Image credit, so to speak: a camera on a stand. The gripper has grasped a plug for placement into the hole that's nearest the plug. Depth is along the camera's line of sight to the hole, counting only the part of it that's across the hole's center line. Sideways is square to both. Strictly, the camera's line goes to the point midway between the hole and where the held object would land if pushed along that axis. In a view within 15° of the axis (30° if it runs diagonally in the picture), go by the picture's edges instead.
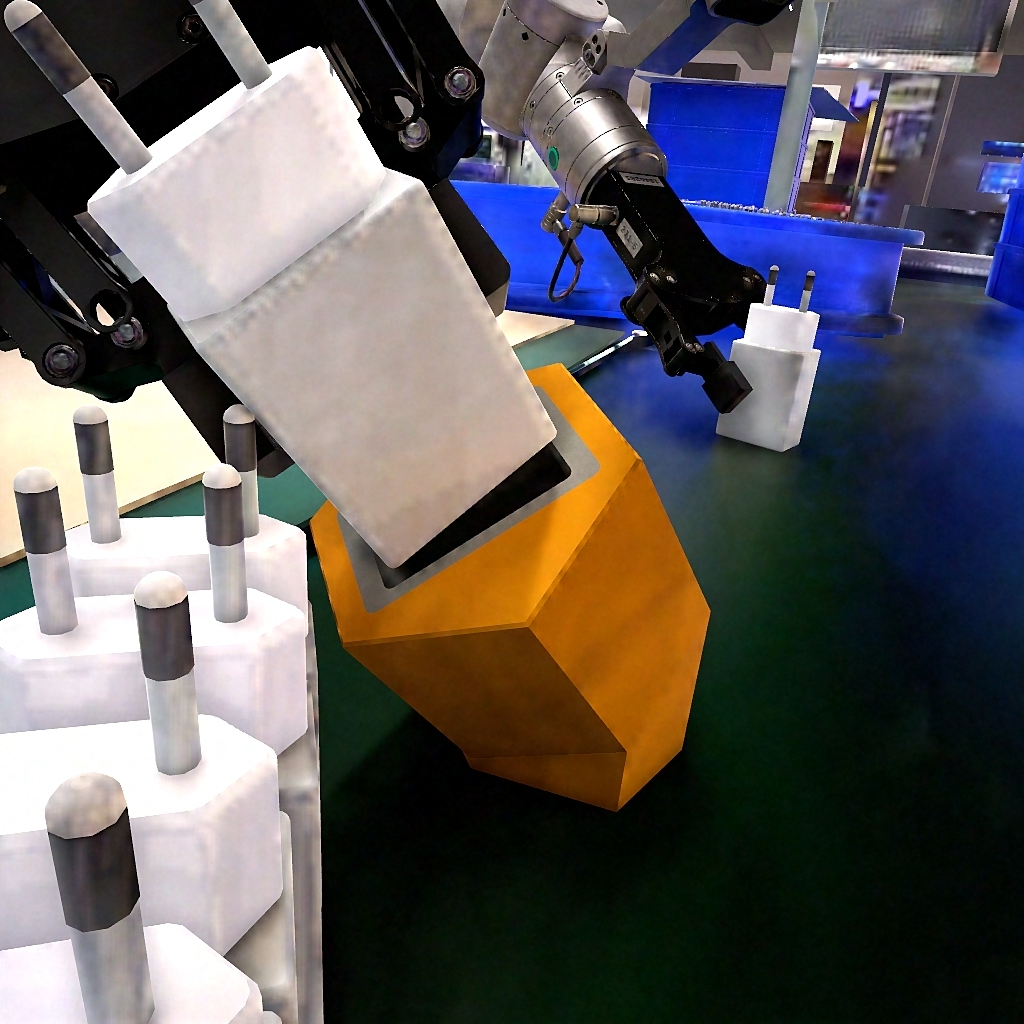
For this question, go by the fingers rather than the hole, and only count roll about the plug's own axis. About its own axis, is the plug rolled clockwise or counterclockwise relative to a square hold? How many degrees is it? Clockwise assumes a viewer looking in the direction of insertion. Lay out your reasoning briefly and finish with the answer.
Across its leading end, its midline runs from x=368, y=540 to x=527, y=411
Square in the fingers, that would run from x=365, y=535 to x=532, y=415
So it's rolled about 6° counterclockwise
=> Counterclockwise, 6°
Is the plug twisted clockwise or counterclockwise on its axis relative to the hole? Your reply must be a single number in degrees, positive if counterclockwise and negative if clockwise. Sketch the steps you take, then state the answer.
Across its leading end, its midline runs from x=368, y=540 to x=527, y=411
Matched to the hole, that would run from x=362, y=529 to x=537, y=420
So it's rolled about 12° counterclockwise
=> 12
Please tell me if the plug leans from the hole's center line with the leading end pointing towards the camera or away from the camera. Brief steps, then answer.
If it were straight, the plug would be seen about 51° from end-on
It's seen about 53° from end-on
Its rear end leans 53 - 51 = 2° away from the camera, so its leading end points towards the camera
=> Towards
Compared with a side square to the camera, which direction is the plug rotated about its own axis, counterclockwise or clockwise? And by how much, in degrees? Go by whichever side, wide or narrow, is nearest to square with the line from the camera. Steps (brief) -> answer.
Across its leading end, its midline runs from x=368, y=540 to x=527, y=411
Square to the camera, that would run from x=364, y=534 to x=533, y=416
So it's rolled about 7° counterclockwise
=> Counterclockwise, 7°
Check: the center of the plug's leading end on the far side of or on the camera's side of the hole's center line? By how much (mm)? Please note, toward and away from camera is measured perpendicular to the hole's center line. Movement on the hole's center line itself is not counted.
Far side, 0.5 mm
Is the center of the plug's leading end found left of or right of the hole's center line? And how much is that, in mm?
Right, 0.5 mm
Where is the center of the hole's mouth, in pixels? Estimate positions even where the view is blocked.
x=458, y=492
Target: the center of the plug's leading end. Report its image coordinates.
x=449, y=475
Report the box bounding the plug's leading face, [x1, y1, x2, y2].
[346, 390, 561, 573]
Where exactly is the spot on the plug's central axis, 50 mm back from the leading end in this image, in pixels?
x=281, y=236
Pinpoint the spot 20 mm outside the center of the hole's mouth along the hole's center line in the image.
x=404, y=418
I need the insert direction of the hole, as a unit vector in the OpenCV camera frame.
[0.40, 0.59, 0.70]
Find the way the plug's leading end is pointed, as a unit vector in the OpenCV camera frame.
[0.41, 0.62, 0.67]
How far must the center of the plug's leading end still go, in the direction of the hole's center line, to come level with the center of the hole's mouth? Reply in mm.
4.2 mm
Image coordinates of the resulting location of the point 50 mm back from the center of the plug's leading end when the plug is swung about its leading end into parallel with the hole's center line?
x=280, y=243
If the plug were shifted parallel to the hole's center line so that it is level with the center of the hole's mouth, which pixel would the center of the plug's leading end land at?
x=460, y=489
